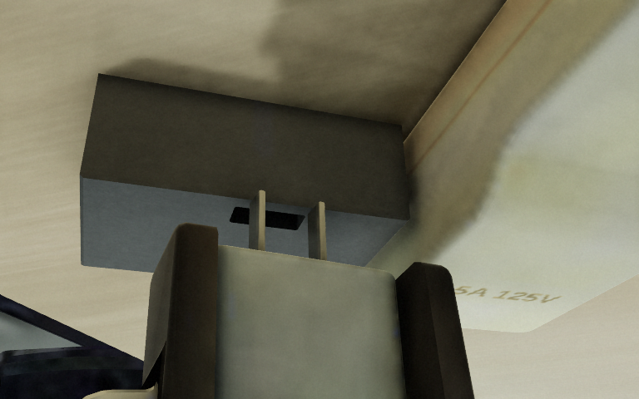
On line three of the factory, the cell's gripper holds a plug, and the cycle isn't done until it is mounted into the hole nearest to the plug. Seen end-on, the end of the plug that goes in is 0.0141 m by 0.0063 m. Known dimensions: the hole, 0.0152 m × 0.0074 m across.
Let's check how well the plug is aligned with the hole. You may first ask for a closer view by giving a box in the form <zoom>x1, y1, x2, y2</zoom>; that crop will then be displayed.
<zoom>110, 49, 460, 399</zoom>
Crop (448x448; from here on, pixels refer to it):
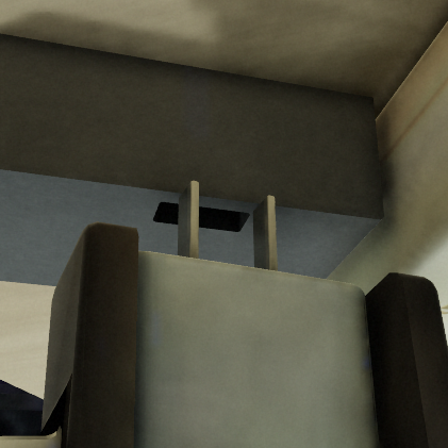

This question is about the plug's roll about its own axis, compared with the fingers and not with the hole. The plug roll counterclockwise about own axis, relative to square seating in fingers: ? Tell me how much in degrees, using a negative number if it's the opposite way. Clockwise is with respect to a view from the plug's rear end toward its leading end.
-2

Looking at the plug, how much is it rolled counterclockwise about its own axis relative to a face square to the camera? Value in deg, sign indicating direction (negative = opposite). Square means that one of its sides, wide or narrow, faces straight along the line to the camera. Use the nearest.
-23

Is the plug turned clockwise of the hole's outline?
Yes.

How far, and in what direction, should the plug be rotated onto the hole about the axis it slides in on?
8 degrees counterclockwise

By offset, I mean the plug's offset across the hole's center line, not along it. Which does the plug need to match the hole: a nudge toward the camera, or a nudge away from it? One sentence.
It needs a nudge away from the camera.

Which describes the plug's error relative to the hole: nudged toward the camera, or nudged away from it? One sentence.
It's nudged toward the camera.

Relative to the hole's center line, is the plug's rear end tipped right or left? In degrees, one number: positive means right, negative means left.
1

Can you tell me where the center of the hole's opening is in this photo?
(201, 217)

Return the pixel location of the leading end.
(226, 196)

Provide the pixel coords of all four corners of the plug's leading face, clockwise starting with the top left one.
(191, 178), (276, 195), (259, 212), (177, 196)

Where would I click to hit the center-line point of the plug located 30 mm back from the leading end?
(227, 386)

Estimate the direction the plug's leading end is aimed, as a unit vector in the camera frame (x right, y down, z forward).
[-0.03, -0.88, 0.48]

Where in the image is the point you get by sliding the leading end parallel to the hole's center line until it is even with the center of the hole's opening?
(226, 190)

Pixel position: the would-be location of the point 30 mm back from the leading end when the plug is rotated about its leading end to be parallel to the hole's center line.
(225, 386)

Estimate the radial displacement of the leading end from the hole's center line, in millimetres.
10.1 mm
